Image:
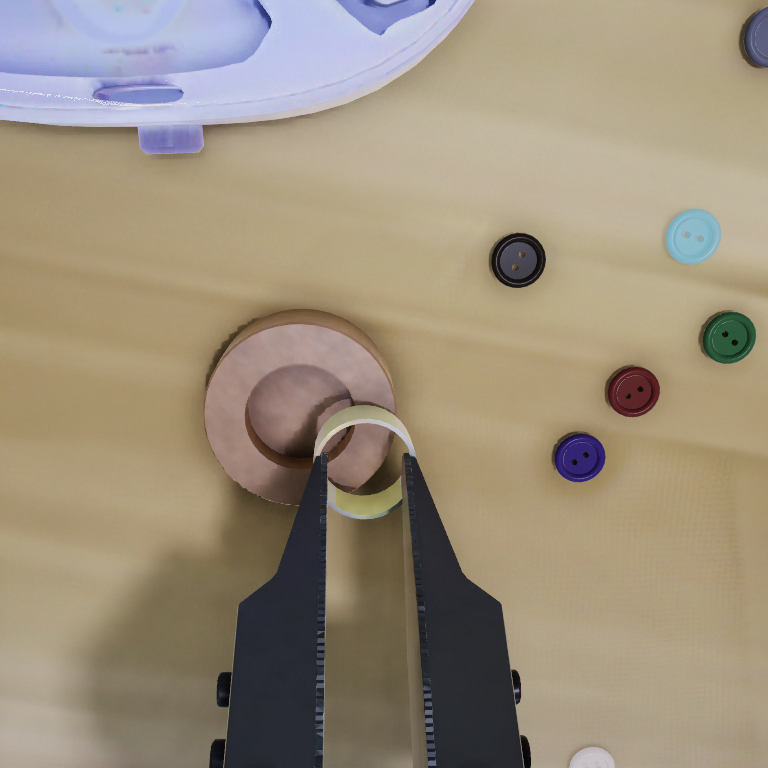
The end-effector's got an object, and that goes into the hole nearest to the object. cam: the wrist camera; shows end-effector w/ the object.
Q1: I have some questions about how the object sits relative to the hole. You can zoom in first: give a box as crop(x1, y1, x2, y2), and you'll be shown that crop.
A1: crop(130, 230, 540, 640)
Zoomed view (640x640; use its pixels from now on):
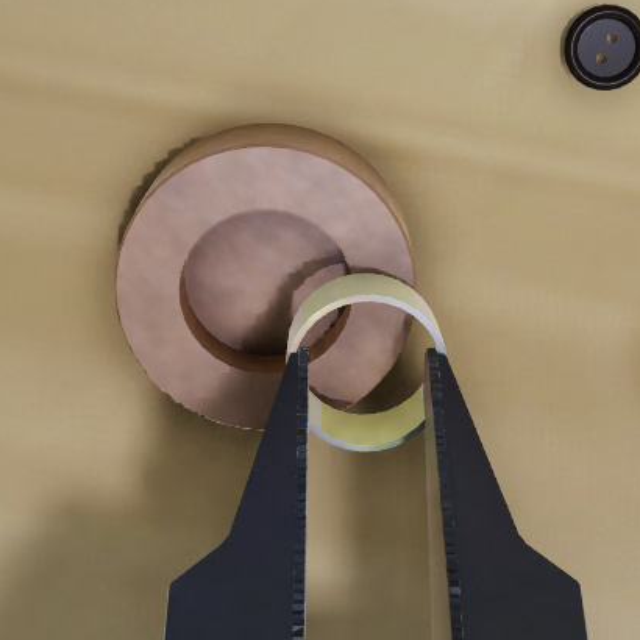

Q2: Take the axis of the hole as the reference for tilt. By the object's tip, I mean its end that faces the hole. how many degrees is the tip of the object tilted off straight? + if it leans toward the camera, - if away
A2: -4°

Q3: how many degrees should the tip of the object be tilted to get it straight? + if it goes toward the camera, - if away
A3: +4°

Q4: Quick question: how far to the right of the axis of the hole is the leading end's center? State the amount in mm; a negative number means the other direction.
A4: +13

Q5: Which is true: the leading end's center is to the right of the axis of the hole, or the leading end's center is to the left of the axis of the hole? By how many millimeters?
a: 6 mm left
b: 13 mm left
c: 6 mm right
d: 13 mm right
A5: d

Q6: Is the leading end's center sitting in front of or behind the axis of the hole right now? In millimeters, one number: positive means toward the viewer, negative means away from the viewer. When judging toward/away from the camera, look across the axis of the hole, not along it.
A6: -6

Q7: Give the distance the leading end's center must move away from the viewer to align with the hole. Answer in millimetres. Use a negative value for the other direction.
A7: -6
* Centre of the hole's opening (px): (266, 292)
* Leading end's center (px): (364, 347)
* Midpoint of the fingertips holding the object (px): (366, 348)
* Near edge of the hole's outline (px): (268, 208)
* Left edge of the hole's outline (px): (178, 289)
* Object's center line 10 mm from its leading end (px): (367, 372)
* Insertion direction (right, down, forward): [-0.05, -0.27, 0.96]
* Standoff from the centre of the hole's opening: 3 mm
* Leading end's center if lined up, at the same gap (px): (264, 301)
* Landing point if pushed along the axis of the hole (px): (363, 338)
